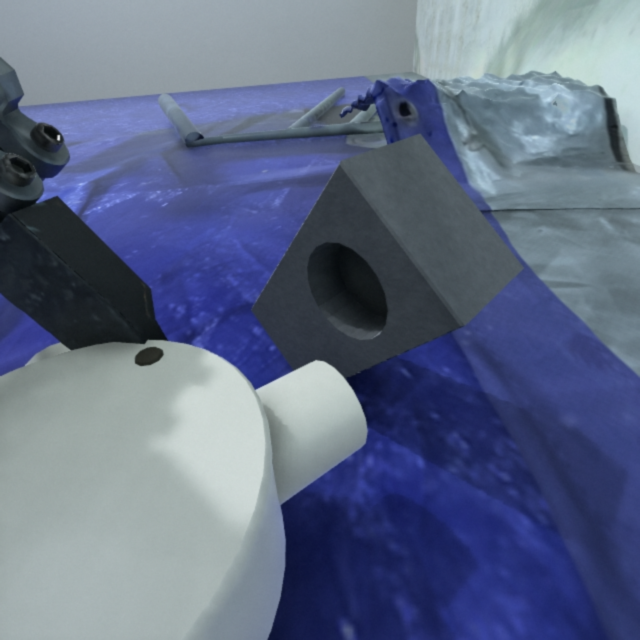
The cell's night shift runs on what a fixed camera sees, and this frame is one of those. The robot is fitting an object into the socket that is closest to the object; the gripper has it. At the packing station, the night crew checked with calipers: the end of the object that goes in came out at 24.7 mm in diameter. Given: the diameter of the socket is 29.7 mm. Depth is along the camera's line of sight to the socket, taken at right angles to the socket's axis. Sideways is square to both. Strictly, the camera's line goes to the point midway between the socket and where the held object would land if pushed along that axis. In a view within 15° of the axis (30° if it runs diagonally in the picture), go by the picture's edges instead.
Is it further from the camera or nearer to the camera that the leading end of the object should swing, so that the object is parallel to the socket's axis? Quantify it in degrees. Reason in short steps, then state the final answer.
If it were straight, the object would be seen about 64° from end-on
It's seen about 67° from end-on
Its back end leans 67 - 64 = 3° further from the camera, so its leading end points nearer to the camera
Answer: Further, 3 degrees
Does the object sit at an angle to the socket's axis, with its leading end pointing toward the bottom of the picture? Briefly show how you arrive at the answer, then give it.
Leading end at [336, 402]
50 mm back along its center line: [132, 523]
If it were straight, that would be at [151, 564]
The difference has a component of 42.3 px toward the top of the picture
At about 5.38 px/mm, that's 42.3 / 5.38 = 7.9 mm
Its back end leans asin(7.9 / 50) = 9° that way, so its leading end points toward the bottom of the picture
Answer: Yes
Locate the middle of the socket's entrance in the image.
[343, 293]
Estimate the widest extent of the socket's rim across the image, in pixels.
107 px
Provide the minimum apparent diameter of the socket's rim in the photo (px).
66 px
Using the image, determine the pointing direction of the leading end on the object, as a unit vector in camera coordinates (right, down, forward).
[0.81, -0.36, 0.46]
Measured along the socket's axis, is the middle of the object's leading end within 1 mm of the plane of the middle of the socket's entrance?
No
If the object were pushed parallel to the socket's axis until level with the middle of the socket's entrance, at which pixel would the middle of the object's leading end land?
[381, 363]
